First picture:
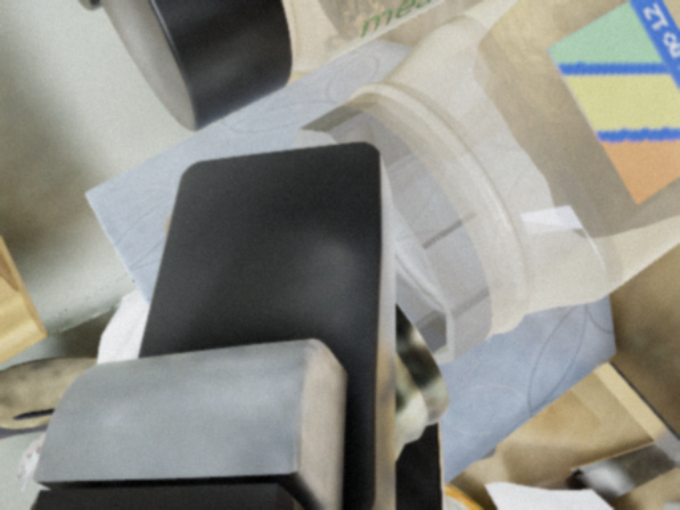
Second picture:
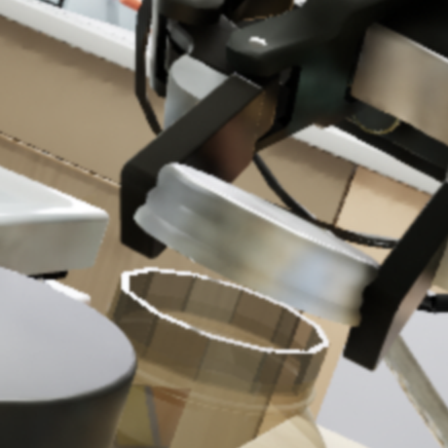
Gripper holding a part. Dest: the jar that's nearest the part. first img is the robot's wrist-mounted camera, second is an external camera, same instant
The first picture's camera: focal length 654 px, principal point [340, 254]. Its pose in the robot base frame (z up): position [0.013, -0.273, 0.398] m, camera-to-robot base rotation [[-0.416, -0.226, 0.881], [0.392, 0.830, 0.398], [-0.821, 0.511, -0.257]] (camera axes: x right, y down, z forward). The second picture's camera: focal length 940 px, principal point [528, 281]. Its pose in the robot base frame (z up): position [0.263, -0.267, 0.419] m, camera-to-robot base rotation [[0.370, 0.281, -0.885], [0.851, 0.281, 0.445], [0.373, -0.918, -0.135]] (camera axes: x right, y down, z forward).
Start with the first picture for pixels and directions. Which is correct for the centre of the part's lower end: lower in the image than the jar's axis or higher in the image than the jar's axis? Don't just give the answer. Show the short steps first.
Leading end at [329, 293], jar at [366, 250]
Gap along the axis ≈ 7.7 mm
Pushed straight on, it lands at [375, 264]
Its miss has a component of 15.9 px down in the image
Scale that way ≈ 7.16 px/mm
Offset = 15.9 / 7.16 = 2.2 mm
Final answer: Lower
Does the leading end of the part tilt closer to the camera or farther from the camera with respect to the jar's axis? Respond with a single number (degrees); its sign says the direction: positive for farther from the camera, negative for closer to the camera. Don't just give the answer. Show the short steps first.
Leading end at [329, 293]
10 mm back along its center line: [274, 342]
If it were straight, that would be at [267, 332]
The difference has a component of 0.1 px closer to the camera
At about 0.81 px/mm, that's 0.1 / 0.81 = 0.1 mm
Its back end leans asin(0.1 / 10) = 1° that way, so its leading end points farther from the camera
Final answer: +1
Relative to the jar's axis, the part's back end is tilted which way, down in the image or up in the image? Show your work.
Leading end at [329, 293]
10 mm back along its center line: [274, 342]
If it were straight, that would be at [267, 332]
The difference has a component of 11.7 px down in the image
At about 7.56 px/mm, that's 11.7 / 7.56 = 1.5 mm
Its back end leans asin(1.5 / 10) = 9° that way, so its leading end points up in the image
Final answer: Down
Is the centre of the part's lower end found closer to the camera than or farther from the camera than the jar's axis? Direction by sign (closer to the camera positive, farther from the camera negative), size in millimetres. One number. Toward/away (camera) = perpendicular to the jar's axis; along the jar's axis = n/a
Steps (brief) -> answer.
The first picture: leading end at [329, 293], jar at [366, 250]
The second picture: leading end at [251, 271], jar at [227, 309]
Let g be the gap along the axis, d the offset away from the first picture's camera, and s the offset downward in the first picture
s ≈ 2.2 mm
In the first picture it looks 7.3 mm out along the axis: 0.96 g + 0.29 d = 7.3
In the second picture it looks 1.7 mm across the axis (right is positive): 0.59 d + 0.81 s = 1.7
Solving: g = 7.6 mm, d = -0.1 mm
Final answer: +0.1
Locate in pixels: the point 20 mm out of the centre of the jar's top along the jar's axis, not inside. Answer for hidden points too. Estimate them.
[243, 328]
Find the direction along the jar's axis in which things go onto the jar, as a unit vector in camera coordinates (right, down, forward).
[0.82, -0.51, 0.26]
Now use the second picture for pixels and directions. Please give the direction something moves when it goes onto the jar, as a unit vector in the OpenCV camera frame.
[-0.37, 0.92, 0.14]
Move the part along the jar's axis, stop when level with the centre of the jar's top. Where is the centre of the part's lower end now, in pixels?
[237, 310]
